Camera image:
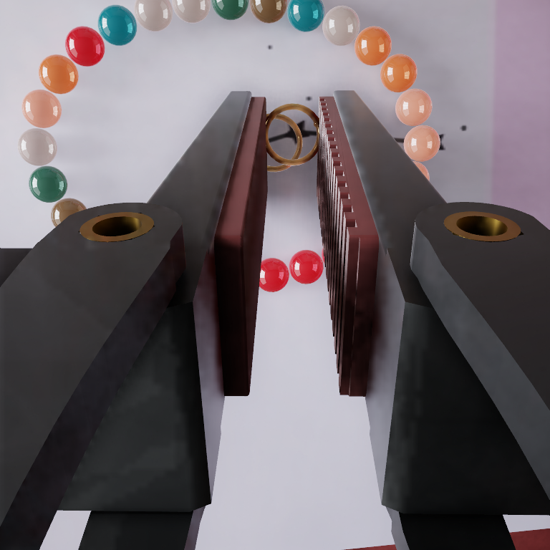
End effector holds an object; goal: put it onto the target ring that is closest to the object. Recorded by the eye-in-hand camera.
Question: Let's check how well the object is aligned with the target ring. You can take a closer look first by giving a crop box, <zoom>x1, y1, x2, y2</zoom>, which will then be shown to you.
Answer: <zoom>200, 40, 380, 220</zoom>
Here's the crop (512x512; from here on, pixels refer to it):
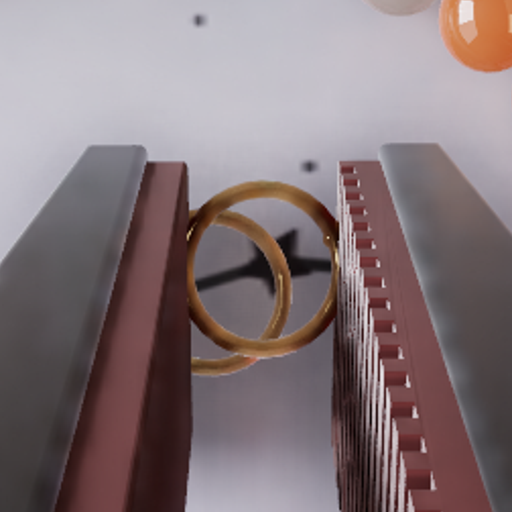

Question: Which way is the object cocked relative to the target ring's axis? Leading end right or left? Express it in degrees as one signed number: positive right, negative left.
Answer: 5.2

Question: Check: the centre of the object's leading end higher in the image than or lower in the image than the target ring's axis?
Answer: Higher

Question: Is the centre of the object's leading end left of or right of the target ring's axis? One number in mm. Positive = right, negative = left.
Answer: 4

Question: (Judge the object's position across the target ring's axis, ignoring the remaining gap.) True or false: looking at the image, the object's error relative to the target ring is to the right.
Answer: True
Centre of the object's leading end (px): [267, 267]
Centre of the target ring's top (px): [208, 287]
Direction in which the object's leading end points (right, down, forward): [0.02, -0.24, 0.97]
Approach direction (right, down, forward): [-0.07, -0.19, 0.98]

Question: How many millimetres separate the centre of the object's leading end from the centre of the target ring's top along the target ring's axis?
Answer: Can't tell exactly from nearly end-on: about 0 to 11 mm. A look from the side would settle it.
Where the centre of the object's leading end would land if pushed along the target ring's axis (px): [261, 270]
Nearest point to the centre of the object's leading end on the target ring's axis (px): [212, 285]
